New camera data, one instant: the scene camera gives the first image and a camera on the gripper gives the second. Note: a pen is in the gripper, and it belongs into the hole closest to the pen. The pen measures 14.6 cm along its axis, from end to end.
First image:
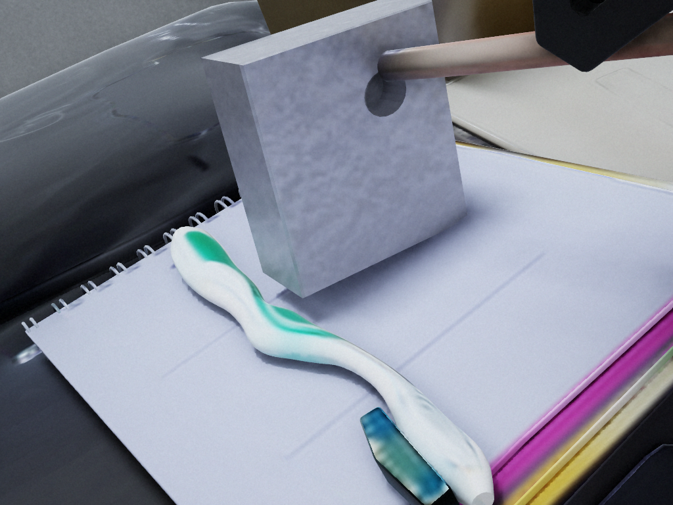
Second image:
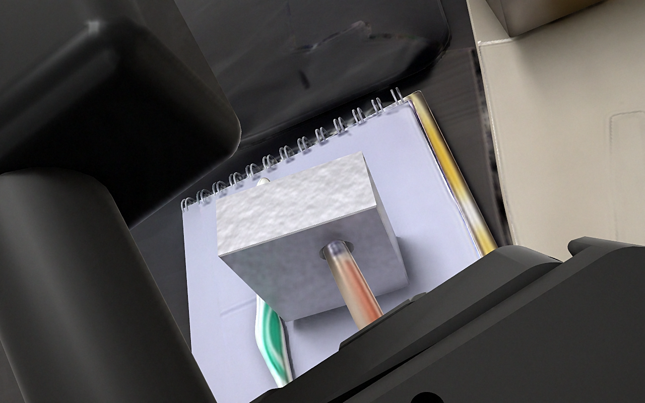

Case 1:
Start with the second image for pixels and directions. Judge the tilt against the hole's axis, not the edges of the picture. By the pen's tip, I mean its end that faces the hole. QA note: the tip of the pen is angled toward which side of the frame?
Left
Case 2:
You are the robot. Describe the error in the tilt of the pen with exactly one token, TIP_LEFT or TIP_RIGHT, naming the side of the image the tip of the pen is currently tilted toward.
TIP_LEFT
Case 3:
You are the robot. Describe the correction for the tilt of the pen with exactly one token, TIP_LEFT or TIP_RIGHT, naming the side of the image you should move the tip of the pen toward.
TIP_RIGHT
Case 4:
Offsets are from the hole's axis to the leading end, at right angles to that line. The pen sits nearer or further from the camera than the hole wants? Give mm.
Nearer, 8.1 mm.
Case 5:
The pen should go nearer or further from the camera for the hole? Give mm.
Further, 8.1 mm.
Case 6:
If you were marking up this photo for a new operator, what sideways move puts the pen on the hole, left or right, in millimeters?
Right, 0.8 mm
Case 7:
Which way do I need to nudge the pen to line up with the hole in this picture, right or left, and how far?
Right, 0.8 mm
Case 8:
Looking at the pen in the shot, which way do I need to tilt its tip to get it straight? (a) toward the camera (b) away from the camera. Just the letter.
a
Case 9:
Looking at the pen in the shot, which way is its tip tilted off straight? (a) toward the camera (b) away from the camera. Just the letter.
b
